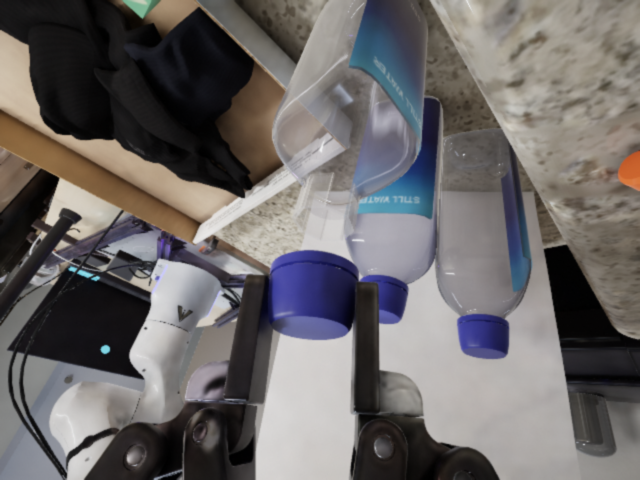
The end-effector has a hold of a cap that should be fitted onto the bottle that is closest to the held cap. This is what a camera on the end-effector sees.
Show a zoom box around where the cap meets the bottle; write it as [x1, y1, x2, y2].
[170, 130, 430, 390]
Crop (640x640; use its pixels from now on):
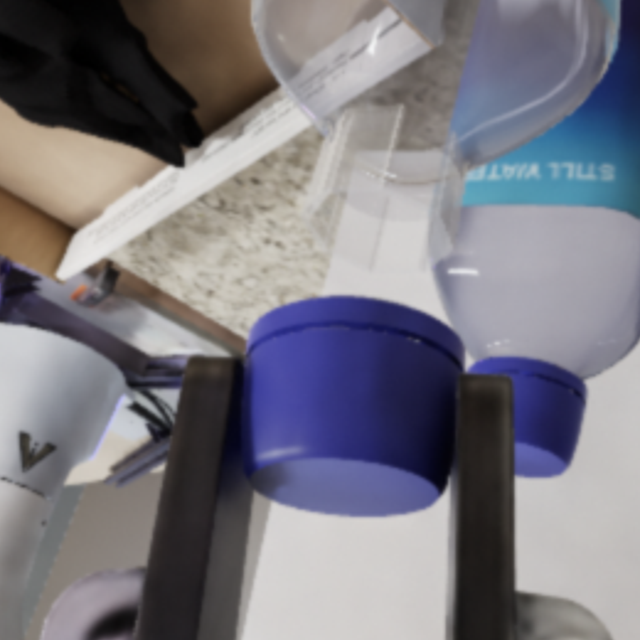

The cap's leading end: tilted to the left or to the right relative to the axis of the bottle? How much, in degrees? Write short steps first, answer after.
Leading end at (356,345)
20 mm back along its center line: (345,479)
If it were straight, that would be at (325,477)
The difference has a component of 20.0 px to the right
At about 7.49 px/mm, that's 20.0 / 7.49 = 2.7 mm
Its rear end leans asin(2.7 / 20) = 8° that way, so its leading end points to the left
Answer: left, 8 degrees

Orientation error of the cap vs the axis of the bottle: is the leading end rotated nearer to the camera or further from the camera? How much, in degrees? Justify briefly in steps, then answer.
Leading end at (356,345)
20 mm back along its center line: (345,479)
If it were straight, that would be at (325,477)
The difference has a component of 1.0 px nearer to the camera
At about 2.17 px/mm, that's 1.0 / 2.17 = 0.5 mm
Its rear end leans asin(0.5 / 20) = 1° that way, so its leading end points further from the camera
Answer: further, 1 degree

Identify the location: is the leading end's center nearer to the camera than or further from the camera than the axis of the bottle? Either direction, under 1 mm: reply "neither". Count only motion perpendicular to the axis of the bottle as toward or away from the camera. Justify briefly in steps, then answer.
Leading end at (356,345), bottle at (377,233)
Gap along the axis ≈ 23.6 mm
Pushed straight on, it lands at (387,217)
Its miss has a component of 17.9 px nearer to the camera
Scale that way ≈ 3.44 px/mm
Offset = 17.9 / 3.44 = 5.2 mm
Answer: nearer

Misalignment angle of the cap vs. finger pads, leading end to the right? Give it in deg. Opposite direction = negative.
0

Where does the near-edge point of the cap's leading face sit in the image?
(370,291)
